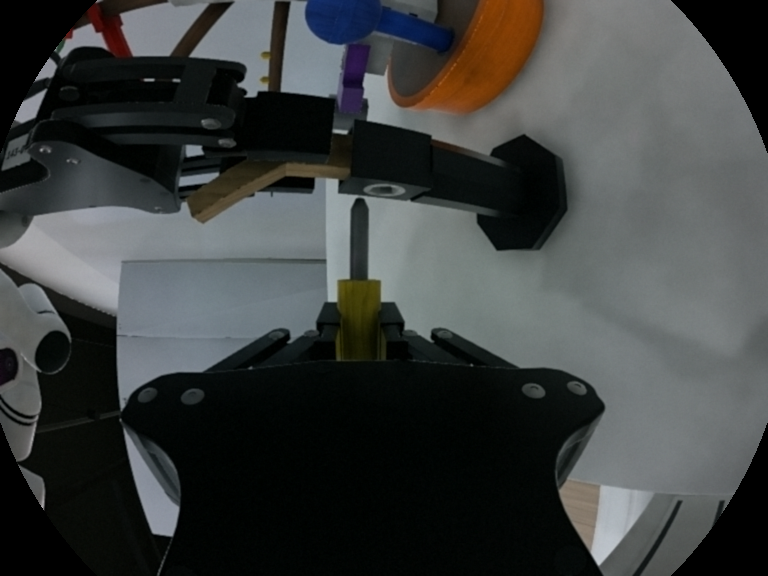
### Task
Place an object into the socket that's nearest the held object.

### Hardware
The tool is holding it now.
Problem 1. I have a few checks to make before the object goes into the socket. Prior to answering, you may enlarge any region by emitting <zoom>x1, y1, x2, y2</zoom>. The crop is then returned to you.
<zoom>290, 170, 420, 300</zoom>
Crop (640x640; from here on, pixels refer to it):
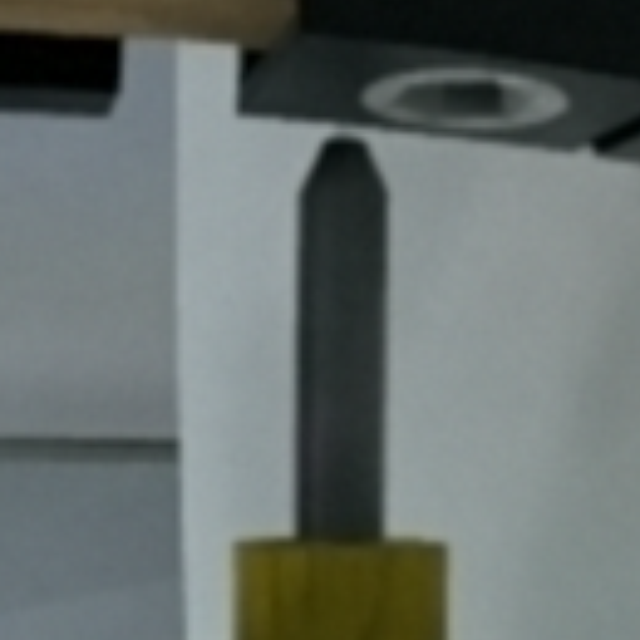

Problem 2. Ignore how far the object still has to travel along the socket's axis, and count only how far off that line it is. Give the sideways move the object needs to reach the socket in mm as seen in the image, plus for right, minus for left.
+8 mm

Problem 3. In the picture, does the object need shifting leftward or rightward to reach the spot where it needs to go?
It needs shifting rightward.
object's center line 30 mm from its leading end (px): [339, 567]
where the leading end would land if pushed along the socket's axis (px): [345, 109]
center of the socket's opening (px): [464, 101]
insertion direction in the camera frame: [0.03, -1.00, -0.06]
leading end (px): [344, 138]

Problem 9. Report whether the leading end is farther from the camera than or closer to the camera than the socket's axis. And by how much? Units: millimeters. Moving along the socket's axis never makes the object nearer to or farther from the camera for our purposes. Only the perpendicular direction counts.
farther, 3 mm
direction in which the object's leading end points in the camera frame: [0.01, -1.00, -0.08]
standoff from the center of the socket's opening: 2 mm
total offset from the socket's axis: 9 mm
